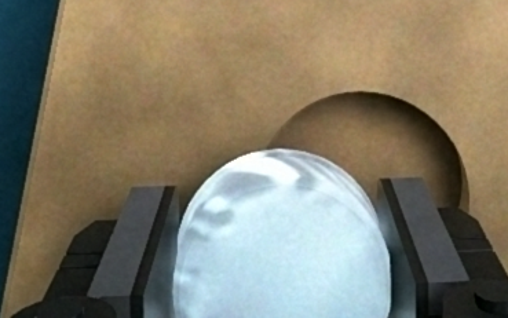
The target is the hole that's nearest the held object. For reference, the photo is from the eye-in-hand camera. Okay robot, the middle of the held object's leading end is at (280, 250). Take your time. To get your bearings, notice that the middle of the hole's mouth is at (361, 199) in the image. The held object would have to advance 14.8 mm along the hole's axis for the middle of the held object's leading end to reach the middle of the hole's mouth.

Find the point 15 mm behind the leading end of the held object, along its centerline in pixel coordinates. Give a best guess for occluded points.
(279, 287)
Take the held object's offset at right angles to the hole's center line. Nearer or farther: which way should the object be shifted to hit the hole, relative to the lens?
Nearer
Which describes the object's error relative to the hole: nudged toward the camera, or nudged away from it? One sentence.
It's nudged away from the camera.
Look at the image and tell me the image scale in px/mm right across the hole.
5.8
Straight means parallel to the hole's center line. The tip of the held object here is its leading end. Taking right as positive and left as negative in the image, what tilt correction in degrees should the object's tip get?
3.6°
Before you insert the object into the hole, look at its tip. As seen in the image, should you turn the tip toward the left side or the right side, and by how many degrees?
The right side, 3.6 degrees
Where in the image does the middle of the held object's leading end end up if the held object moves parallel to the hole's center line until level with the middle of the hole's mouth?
(285, 219)
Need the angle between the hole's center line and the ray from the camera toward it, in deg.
16.9°
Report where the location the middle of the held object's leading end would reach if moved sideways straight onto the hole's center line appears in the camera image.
(363, 228)
